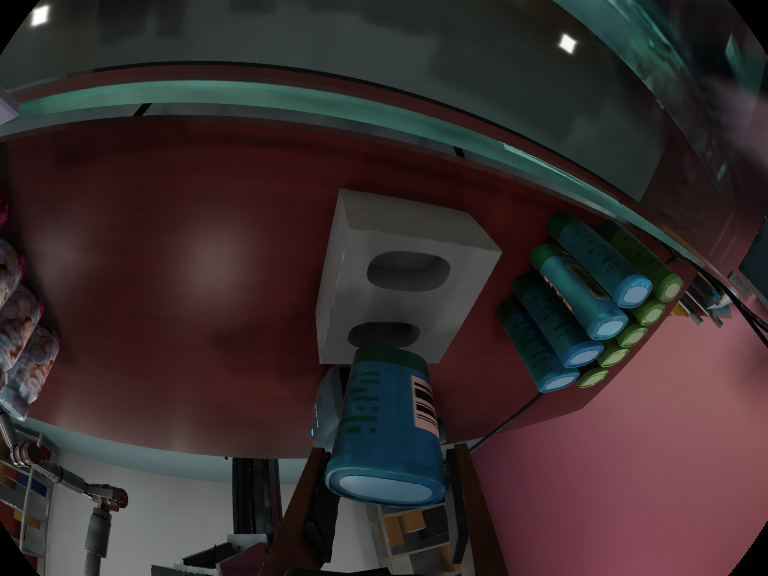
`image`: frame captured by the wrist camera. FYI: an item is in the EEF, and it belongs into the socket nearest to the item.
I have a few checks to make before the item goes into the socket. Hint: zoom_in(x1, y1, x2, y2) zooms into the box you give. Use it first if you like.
zoom_in(300, 266, 610, 576)
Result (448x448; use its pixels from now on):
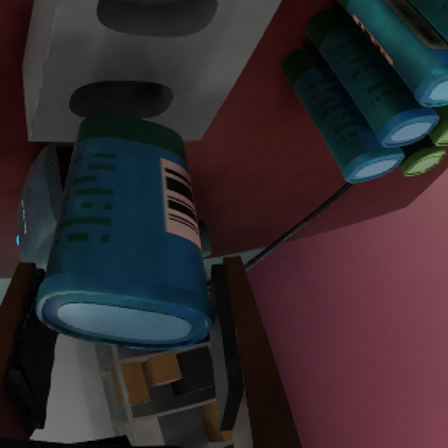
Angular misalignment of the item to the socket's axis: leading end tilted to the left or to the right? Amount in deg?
Right, 9°
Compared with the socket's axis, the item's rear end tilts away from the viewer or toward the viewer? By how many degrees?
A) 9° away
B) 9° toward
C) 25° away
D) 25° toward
D
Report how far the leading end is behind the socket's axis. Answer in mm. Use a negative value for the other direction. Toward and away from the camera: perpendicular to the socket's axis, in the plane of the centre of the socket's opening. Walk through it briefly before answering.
Leading end at (130, 143), socket at (122, 101)
Gap along the axis ≈ 14.9 mm
Pushed straight in, it lands at (122, 111)
Its miss has a component of 9.6 px away from the viewer
Scale that way ≈ 1.66 px/mm
Offset = 9.6 / 1.66 = 5.8 mm
Answer: +5.8
